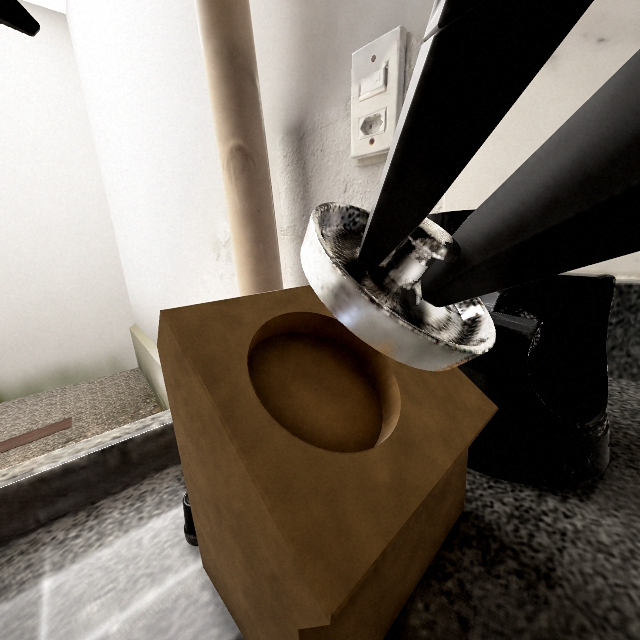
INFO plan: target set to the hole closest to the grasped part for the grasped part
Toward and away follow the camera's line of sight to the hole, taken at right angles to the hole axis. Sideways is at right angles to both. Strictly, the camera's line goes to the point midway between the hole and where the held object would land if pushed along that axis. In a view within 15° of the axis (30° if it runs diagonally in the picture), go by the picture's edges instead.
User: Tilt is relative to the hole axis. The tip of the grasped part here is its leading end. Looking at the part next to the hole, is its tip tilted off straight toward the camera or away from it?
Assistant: Its tip is tilted off toward the camera.
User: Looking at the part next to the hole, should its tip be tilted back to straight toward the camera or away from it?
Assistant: Its tip should be tilted back away from the camera.
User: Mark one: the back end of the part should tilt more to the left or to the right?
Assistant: left
